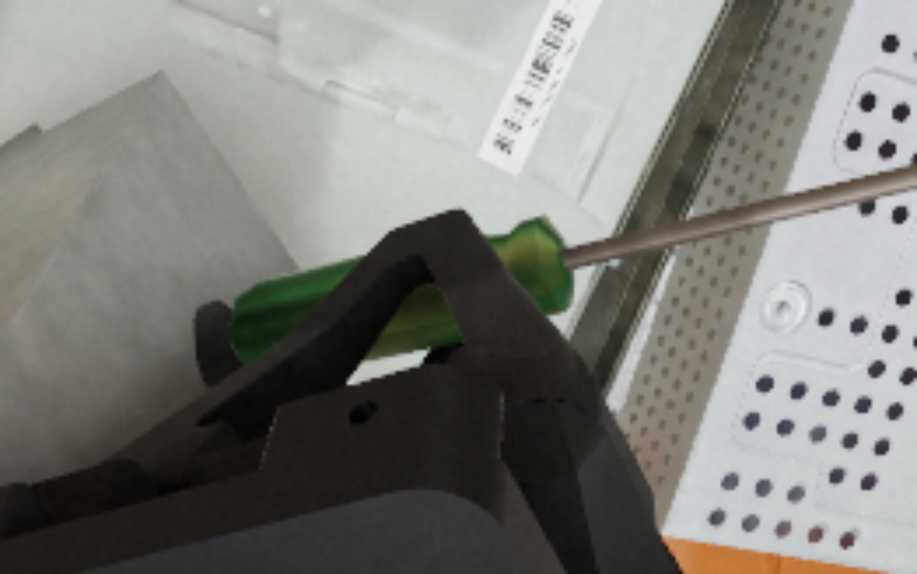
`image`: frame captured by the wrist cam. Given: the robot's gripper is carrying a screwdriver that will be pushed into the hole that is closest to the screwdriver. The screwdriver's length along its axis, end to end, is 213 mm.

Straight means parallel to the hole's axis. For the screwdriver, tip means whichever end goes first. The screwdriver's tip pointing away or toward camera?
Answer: away
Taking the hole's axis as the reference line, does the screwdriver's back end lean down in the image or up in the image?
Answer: down
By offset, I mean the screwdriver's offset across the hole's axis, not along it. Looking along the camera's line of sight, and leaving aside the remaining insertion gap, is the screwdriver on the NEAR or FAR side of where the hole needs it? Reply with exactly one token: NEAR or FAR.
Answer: FAR
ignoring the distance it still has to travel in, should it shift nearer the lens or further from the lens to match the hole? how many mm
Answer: nearer the lens, 3 mm
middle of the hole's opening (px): [228, 357]
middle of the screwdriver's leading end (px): [241, 336]
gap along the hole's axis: 0.2 cm
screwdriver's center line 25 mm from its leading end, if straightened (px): [358, 285]
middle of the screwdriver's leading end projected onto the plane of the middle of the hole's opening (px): [231, 341]
